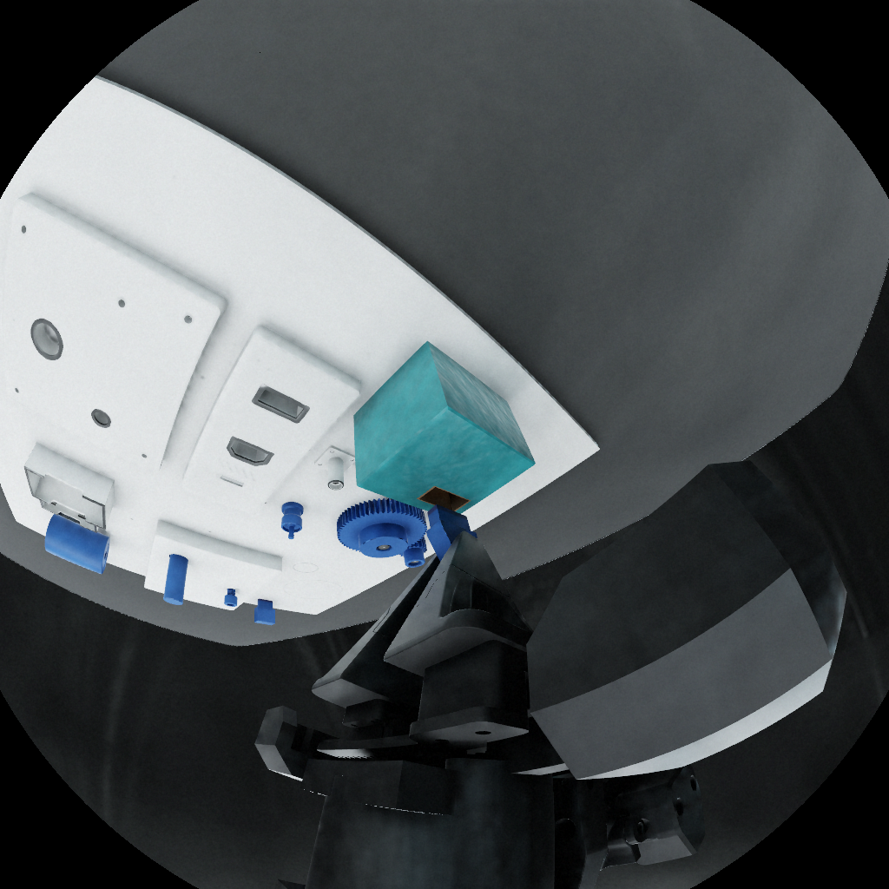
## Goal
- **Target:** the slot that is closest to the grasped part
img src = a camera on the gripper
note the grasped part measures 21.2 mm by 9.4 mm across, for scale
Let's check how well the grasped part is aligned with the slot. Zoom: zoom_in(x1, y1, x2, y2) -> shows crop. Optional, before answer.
zoom_in(380, 470, 490, 580)
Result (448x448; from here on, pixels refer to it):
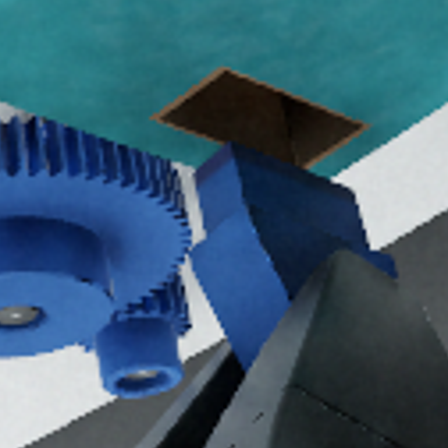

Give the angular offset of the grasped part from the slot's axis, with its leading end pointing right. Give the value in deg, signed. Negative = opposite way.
0

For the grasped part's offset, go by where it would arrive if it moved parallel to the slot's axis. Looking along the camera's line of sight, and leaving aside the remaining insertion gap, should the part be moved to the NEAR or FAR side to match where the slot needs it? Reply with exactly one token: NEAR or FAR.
NEAR

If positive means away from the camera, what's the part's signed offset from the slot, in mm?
+3 mm

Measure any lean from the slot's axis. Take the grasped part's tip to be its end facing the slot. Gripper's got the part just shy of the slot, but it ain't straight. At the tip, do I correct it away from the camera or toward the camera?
Toward
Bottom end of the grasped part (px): (275, 181)
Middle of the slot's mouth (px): (264, 123)
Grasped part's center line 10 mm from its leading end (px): (292, 255)
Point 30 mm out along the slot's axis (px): (325, 372)
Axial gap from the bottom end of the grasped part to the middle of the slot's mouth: 6 mm
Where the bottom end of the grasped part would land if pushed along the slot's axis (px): (264, 139)
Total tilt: 7°
